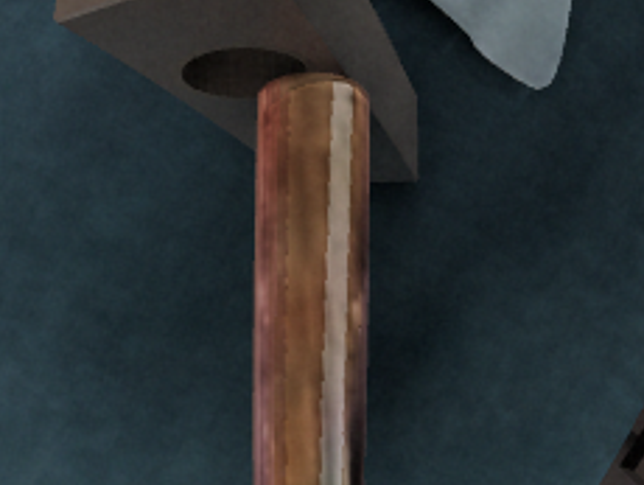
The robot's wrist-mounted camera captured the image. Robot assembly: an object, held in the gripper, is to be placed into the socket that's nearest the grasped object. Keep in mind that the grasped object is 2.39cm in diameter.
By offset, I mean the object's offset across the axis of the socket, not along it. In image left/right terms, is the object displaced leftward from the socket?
No
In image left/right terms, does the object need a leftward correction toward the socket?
Yes
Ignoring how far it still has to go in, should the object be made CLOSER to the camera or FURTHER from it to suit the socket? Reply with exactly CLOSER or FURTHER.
CLOSER
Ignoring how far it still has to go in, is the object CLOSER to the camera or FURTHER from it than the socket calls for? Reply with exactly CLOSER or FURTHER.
FURTHER
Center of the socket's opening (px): [244, 74]
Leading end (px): [313, 90]
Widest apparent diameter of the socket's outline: 127 px
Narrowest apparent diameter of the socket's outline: 49 px
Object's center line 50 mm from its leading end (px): [310, 308]
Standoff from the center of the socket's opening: 0.3 mm
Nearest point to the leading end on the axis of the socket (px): [244, 75]
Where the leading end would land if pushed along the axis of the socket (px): [313, 89]
